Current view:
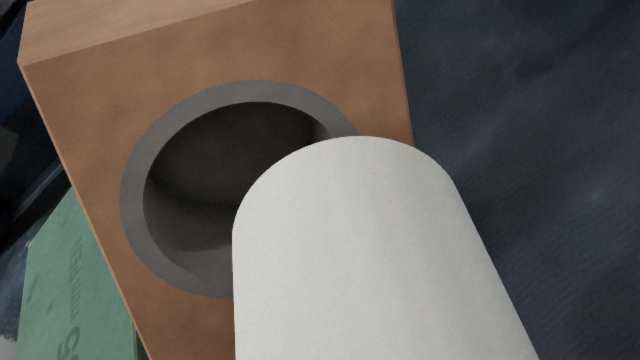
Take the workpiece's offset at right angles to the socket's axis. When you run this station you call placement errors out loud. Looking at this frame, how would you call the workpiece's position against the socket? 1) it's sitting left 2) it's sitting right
2
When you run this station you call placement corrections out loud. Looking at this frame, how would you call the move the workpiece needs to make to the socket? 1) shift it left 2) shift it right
1
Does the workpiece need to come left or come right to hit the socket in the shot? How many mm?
Left, 15 mm
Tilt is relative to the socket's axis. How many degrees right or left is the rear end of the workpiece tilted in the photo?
9° left.
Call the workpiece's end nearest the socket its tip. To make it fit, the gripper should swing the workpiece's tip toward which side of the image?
Left
